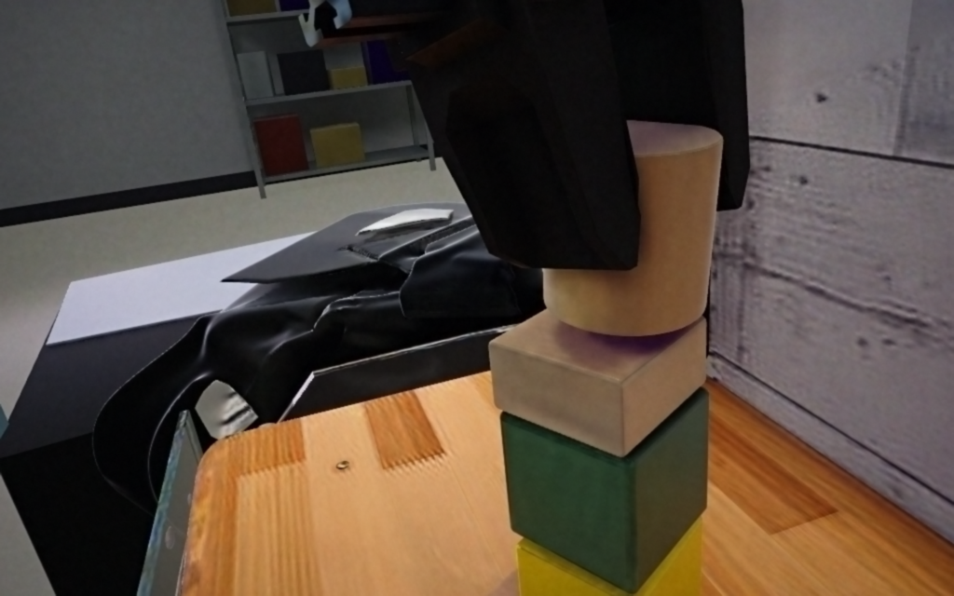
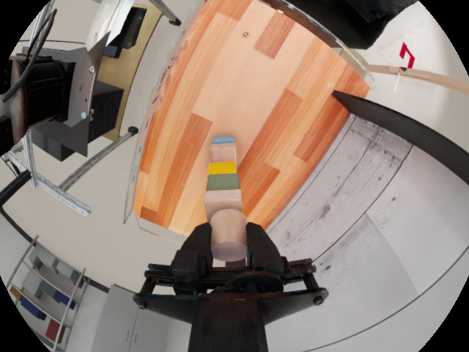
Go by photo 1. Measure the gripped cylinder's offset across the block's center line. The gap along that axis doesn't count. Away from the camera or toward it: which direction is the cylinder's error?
Away from the camera.

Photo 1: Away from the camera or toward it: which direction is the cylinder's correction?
Toward the camera.

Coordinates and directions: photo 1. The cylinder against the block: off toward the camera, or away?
away

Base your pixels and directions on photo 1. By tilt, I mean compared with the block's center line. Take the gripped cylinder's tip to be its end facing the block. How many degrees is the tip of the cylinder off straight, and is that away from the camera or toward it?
2°, away from the camera

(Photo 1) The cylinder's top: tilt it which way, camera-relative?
Away from the camera.

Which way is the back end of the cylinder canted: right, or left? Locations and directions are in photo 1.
It's canted right.

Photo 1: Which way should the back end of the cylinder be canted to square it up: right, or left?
It should be canted left.

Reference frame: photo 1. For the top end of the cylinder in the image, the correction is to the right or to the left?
left

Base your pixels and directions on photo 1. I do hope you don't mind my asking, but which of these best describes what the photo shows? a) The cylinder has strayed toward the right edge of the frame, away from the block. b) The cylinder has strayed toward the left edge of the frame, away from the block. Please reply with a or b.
a

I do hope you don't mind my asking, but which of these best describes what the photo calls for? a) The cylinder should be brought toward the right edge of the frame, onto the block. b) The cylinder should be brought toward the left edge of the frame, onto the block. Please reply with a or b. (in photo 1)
b
